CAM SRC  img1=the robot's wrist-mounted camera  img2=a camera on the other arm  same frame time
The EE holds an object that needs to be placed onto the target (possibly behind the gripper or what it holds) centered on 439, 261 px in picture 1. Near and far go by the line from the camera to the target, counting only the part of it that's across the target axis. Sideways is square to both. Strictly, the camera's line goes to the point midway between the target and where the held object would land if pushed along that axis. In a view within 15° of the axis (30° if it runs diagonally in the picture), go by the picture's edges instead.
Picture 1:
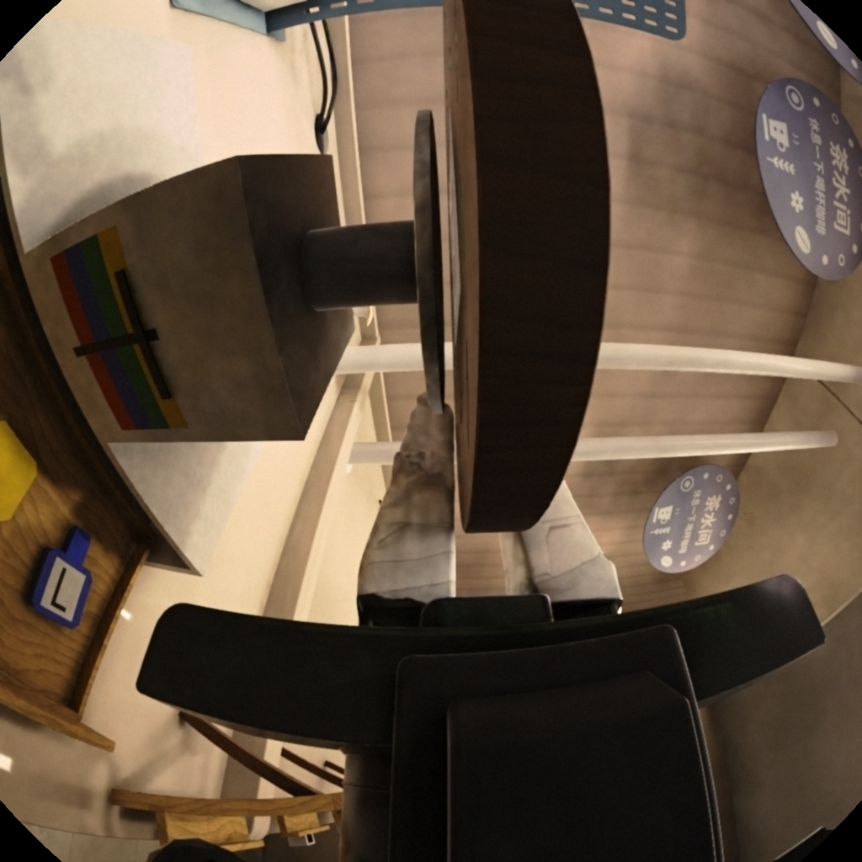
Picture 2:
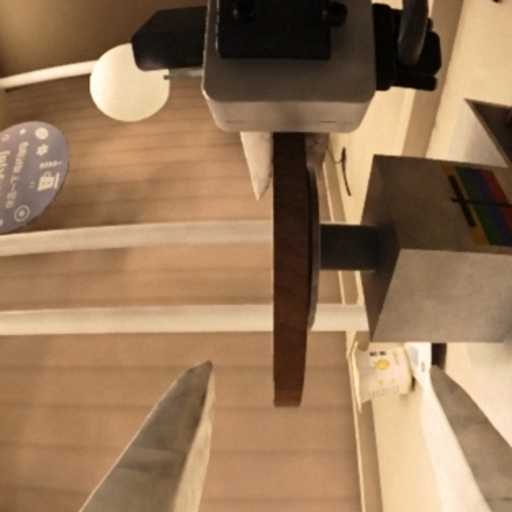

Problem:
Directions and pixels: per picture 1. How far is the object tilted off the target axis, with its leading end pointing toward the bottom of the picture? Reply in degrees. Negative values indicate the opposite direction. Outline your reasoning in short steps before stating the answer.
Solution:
Leading end at (453, 237)
10 mm back along its center line: (494, 237)
If it were straight, that would be at (494, 237)
The difference has a component of 0.2 px toward the bottom of the picture
At about 3.94 px/mm, that's 0.2 / 3.94 = 0.1 mm
Its back end leans asin(0.1 / 10) = 1° that way, so its leading end points toward the top of the picture
=> -1

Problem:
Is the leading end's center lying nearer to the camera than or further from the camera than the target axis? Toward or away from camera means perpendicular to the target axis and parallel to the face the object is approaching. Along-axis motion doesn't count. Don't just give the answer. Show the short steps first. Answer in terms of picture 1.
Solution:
Picture 1: leading end at (453, 237), target at (439, 261)
Picture 2: leading end at (296, 254), target at (303, 246)
Let g be the gap along the axis, d the offset away from picture 1's camera, and s the offset downward in picture 1
s ≈ -6.0 mm
In picture 1 it looks 3.5 mm out along the axis: 1.0 g + 0.02 d = 3.5
In picture 2 it looks 3.4 mm across the axis (down is positive): 0.54 d - 0.84 s = 3.4
Solving: g = 3.6 mm, d = -3.0 mm
=> nearer

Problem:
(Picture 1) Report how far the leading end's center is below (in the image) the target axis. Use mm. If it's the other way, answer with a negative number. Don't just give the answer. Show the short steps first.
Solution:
Leading end at (453, 237), target at (439, 261)
Gap along the axis ≈ 3.6 mm
Pushed straight on, it lands at (438, 238)
Its miss has a component of 23.5 px toward the top of the picture
Scale that way ≈ 3.89 px/mm
Offset = 23.5 / 3.89 = 6.0 mm
=> -6.0

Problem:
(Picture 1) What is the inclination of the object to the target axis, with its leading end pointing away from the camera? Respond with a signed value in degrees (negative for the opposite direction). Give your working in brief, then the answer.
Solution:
If it were straight, the object would be seen about 91° from end-on
It's seen about 92° from end-on
Its back end leans 92 - 91 = 1° further from the camera, so its leading end points nearer to the camera
=> -1
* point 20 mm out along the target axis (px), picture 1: (518, 261)
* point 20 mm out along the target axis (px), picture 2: (260, 246)
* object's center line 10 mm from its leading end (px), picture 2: (274, 254)
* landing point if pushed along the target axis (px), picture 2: (304, 254)

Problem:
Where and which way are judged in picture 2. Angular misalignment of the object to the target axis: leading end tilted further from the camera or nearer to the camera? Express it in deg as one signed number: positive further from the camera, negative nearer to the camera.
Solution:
-1
